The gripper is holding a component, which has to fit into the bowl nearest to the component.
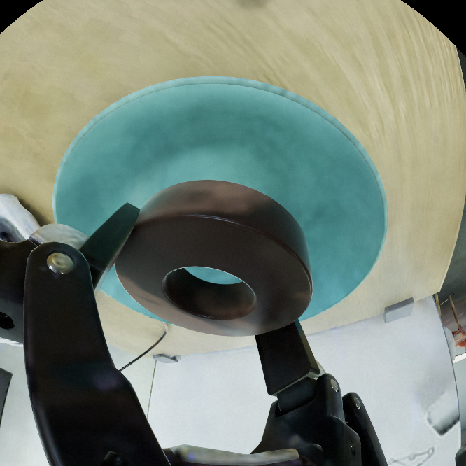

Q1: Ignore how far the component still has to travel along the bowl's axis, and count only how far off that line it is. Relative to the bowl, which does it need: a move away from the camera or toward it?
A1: away
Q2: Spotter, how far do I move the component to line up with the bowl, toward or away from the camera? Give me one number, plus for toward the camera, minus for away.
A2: -17 mm
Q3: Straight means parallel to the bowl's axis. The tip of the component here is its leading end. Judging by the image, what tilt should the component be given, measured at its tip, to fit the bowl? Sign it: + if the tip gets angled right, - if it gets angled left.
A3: -5.2°
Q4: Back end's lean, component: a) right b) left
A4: b
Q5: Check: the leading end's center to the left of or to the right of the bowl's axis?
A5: right
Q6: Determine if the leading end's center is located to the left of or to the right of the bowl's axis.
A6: right
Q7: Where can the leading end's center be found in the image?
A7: [216, 259]
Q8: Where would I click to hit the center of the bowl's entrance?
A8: [212, 270]
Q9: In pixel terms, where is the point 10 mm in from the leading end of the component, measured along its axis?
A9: [212, 278]
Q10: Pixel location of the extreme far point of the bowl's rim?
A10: [206, 330]
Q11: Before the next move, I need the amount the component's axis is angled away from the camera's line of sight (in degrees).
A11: 49.8
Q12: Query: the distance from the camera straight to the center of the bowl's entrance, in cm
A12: 11.1 cm
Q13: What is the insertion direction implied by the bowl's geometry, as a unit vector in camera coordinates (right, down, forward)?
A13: [0.07, -0.80, 0.60]
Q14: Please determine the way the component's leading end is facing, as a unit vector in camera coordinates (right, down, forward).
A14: [0.16, -0.77, 0.62]
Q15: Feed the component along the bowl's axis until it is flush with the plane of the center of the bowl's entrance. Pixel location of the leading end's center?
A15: [218, 247]
